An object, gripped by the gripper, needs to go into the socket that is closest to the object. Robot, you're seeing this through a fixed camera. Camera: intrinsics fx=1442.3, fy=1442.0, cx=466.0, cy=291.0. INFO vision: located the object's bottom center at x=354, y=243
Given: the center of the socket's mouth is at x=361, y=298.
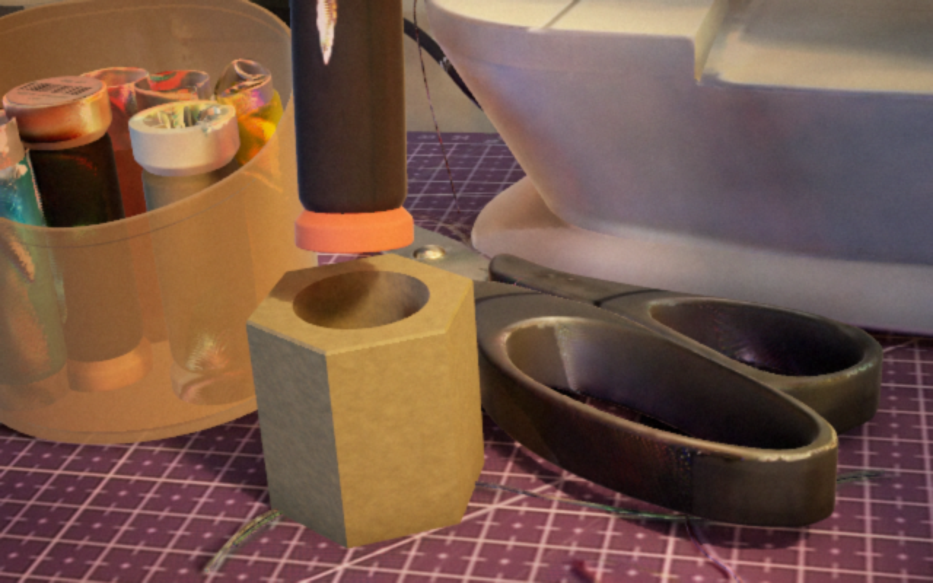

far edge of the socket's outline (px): x=358, y=271
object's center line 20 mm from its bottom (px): x=350, y=117
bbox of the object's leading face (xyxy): [295, 234, 413, 253]
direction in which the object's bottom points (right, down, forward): [0.02, 0.98, 0.19]
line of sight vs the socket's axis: 65 deg
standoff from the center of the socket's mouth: 9.5 mm
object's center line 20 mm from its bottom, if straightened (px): x=342, y=123
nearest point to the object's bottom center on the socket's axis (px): x=355, y=244
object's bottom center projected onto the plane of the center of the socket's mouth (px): x=360, y=297
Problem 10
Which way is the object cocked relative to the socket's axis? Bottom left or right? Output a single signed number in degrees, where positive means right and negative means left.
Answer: -4
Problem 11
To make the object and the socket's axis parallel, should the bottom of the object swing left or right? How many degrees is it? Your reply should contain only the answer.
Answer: 4 deg right
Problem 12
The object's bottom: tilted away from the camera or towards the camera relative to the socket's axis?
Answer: towards
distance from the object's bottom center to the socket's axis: 0.4 mm
